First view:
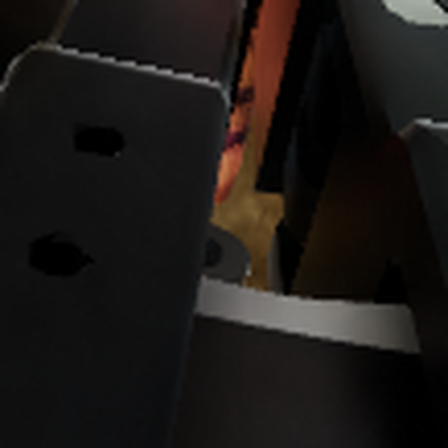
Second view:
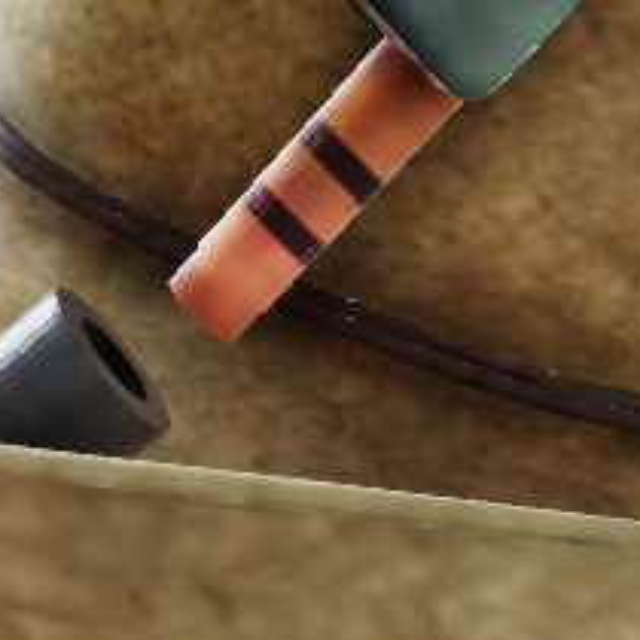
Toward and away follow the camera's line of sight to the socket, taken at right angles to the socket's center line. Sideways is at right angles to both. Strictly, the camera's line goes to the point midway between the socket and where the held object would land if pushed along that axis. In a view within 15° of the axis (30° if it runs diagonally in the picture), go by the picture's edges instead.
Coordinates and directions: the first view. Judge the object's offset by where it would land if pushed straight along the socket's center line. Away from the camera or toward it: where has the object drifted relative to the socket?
Away from it

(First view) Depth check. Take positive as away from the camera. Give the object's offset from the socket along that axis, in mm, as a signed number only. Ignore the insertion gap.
+2

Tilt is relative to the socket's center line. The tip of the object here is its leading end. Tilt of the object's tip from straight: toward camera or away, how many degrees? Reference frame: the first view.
Away, 8°

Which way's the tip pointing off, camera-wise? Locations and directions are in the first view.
Away from the camera.

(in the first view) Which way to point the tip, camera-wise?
Toward the camera.
